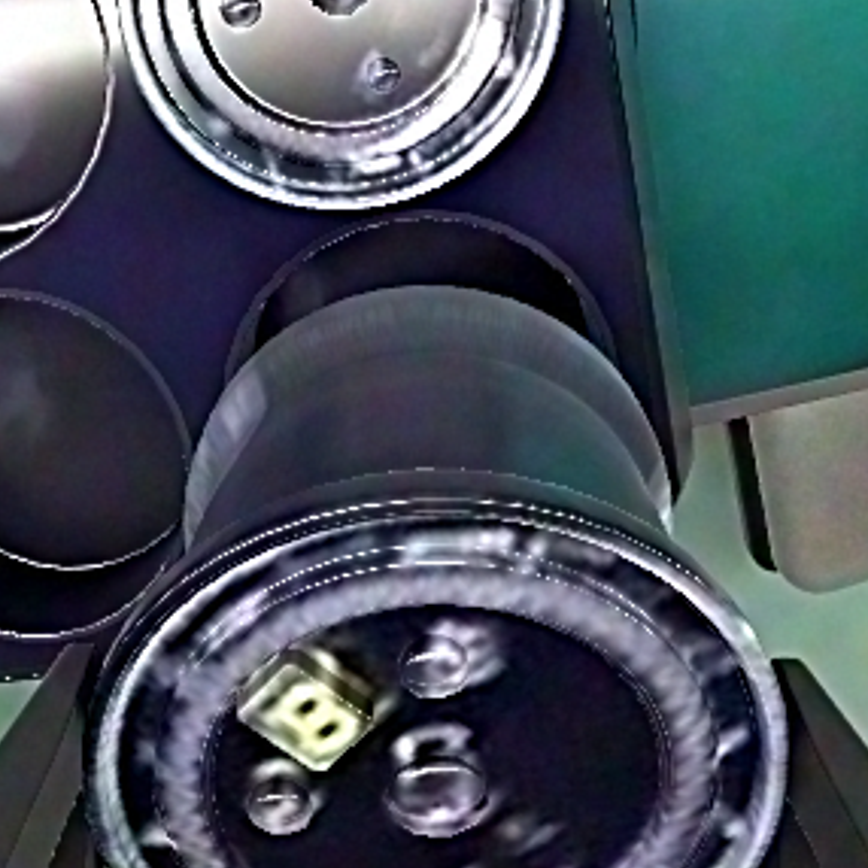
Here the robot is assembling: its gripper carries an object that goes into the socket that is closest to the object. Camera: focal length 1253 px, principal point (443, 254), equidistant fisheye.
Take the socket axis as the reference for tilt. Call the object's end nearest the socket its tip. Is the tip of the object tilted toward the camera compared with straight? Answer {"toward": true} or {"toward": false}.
{"toward": true}

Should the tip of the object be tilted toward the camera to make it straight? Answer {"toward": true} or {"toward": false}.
{"toward": false}

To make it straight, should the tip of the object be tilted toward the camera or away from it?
The tip should be tilted 4° away from the camera.
